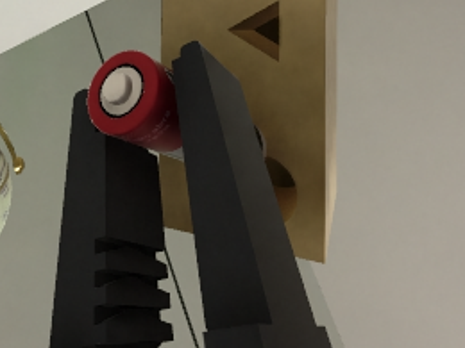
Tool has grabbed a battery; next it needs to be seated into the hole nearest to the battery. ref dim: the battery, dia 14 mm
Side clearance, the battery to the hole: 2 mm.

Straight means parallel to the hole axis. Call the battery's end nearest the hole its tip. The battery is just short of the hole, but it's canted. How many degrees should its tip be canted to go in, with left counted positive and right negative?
+9.0°

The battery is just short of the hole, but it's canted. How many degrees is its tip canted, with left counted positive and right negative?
-9.0°

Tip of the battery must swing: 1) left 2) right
1

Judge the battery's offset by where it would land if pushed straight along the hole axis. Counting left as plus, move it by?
-4 mm

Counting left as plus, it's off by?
4 mm

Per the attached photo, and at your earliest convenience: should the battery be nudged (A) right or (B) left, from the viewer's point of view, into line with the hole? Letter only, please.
A

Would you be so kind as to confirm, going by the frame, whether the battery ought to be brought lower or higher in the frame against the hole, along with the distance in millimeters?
Lower, 11 mm

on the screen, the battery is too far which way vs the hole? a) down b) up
b

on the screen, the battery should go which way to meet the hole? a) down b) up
a

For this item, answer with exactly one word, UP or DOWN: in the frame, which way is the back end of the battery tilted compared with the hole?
UP

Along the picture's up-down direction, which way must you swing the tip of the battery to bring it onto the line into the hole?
Upward

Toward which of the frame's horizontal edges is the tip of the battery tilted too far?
Toward the bottom edge
